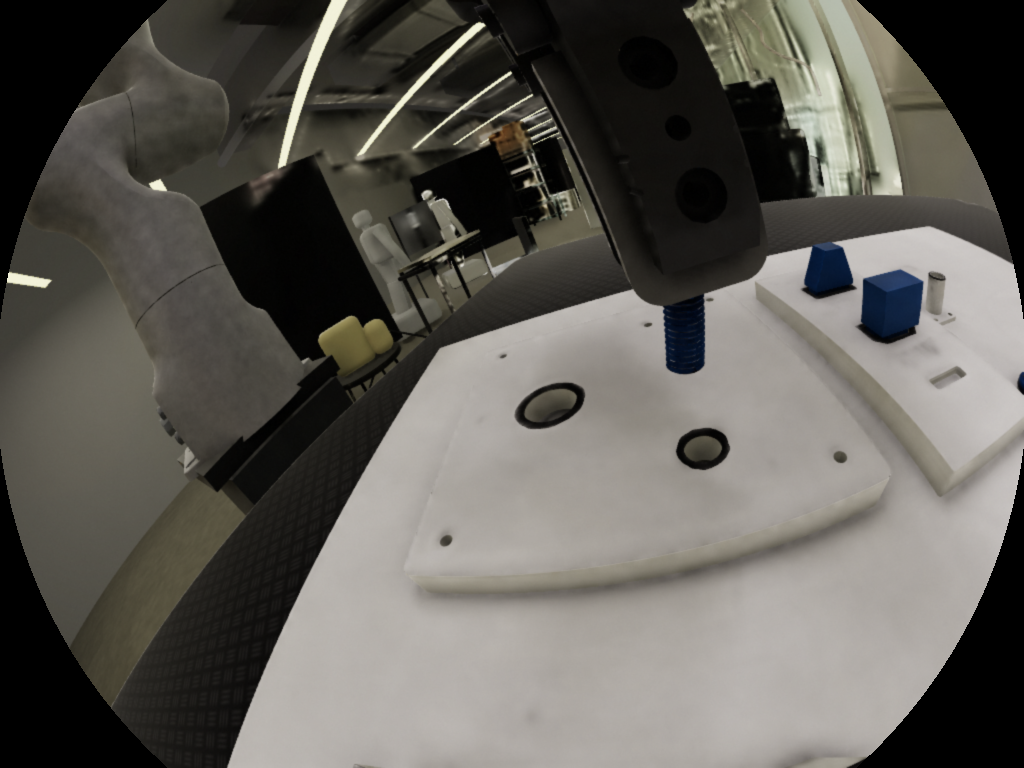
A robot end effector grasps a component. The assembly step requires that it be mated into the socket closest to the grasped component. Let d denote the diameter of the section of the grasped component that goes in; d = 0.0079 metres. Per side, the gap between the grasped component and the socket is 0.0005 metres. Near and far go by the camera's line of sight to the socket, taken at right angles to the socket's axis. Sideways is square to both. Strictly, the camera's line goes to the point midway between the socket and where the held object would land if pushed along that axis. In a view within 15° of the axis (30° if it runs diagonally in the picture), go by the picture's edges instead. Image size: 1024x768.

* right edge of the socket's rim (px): (722, 445)
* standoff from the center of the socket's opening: 20.7 mm
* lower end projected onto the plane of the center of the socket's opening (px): (693, 439)
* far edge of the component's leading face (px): (684, 353)
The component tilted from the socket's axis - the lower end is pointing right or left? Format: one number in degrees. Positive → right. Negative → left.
-7
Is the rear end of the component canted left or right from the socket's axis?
right
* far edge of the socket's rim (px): (701, 433)
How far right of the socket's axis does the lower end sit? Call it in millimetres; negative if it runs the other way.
-2.2
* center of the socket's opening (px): (702, 447)
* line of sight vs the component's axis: 58°
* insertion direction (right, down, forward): [0.37, 0.81, 0.47]
